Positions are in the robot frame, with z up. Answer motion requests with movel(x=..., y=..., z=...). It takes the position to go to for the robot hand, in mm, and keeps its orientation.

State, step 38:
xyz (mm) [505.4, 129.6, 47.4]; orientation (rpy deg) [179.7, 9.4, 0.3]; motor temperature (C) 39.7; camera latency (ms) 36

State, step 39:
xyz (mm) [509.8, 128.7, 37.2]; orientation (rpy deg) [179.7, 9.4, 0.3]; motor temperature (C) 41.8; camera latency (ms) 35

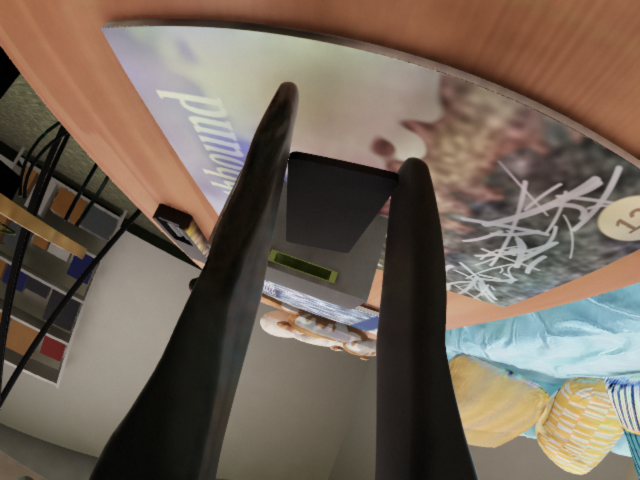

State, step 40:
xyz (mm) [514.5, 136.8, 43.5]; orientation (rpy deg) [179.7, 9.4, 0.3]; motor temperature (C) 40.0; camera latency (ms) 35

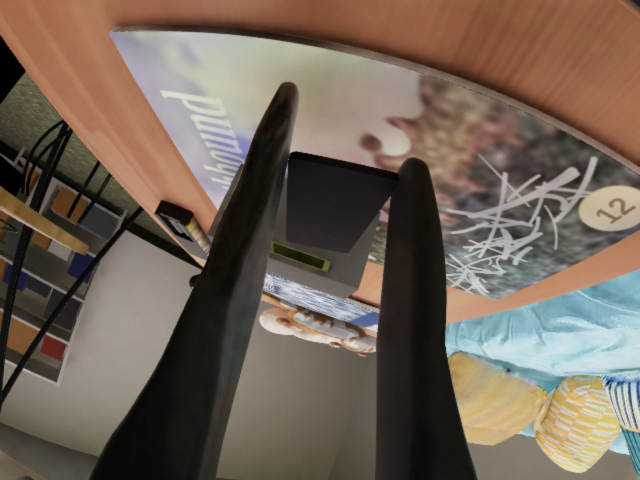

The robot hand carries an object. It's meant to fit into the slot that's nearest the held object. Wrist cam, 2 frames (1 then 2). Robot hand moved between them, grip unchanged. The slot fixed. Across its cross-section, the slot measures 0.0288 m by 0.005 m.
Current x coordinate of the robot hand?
514.5

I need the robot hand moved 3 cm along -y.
movel(x=514.5, y=106.8, z=43.5)

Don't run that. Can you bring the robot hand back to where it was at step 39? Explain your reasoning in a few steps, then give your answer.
Now at [514.5, 136.8, 43.5]
Move by [-4.7, -8.1, -6.3]
x: 514.5 - 4.7 = 509.8
y: 136.8 - 8.1 = 128.7
z: 43.5 - 6.3 = 37.2
=> movel(x=509.8, y=128.7, z=37.2)

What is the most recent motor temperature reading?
40.0 C
